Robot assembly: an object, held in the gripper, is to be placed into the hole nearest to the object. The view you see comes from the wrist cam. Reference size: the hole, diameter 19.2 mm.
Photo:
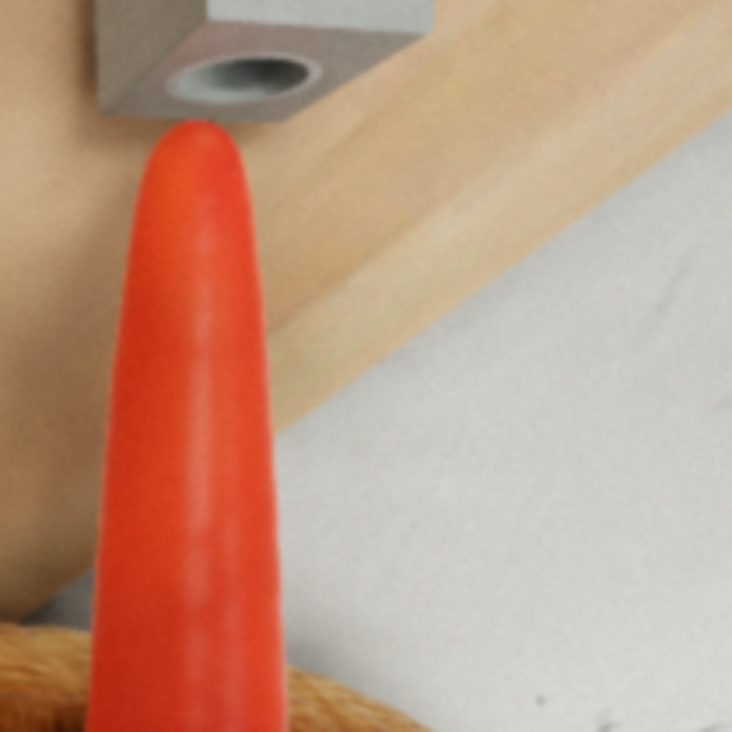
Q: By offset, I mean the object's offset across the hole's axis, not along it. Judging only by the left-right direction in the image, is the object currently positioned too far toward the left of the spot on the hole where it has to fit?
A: Yes
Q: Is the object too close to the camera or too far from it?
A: Too close
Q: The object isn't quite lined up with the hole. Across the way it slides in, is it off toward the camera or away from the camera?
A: toward
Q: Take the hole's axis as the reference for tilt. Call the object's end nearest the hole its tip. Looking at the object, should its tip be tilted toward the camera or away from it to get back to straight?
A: away
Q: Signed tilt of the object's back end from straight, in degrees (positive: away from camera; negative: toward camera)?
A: +7°
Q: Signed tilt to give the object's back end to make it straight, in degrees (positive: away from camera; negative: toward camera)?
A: -7°
